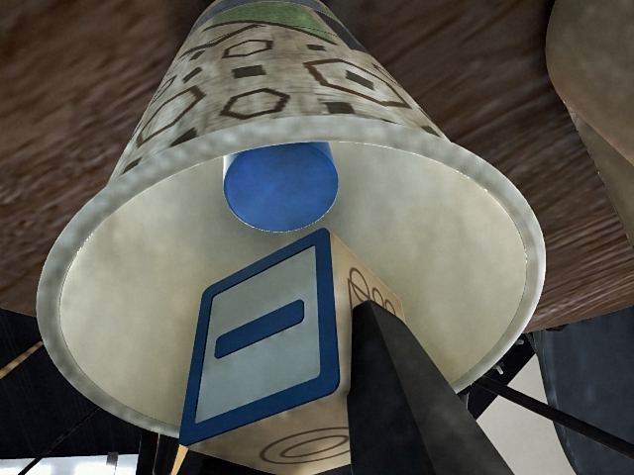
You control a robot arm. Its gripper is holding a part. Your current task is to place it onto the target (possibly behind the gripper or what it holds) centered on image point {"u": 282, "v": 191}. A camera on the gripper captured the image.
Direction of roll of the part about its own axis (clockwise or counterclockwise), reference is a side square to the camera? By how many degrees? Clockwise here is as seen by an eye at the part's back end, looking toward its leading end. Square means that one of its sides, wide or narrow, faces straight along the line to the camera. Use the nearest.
counterclockwise, 31 degrees

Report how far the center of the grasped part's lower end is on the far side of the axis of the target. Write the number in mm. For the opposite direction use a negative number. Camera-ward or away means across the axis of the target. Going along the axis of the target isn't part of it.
0.3

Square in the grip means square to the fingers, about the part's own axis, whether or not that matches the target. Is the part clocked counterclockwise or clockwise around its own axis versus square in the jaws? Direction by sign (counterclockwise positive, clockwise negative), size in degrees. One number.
-10
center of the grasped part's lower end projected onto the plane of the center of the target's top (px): (292, 191)
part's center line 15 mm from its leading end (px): (314, 362)
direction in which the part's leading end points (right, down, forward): [-0.09, -0.75, 0.66]
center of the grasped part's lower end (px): (307, 294)

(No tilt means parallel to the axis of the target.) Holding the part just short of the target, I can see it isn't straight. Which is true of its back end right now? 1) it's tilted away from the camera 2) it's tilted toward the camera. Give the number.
1

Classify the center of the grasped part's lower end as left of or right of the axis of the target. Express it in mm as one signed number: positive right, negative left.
2.5

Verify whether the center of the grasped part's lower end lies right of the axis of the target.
yes
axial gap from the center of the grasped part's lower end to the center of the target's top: 34.6 mm
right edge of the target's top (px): (339, 184)
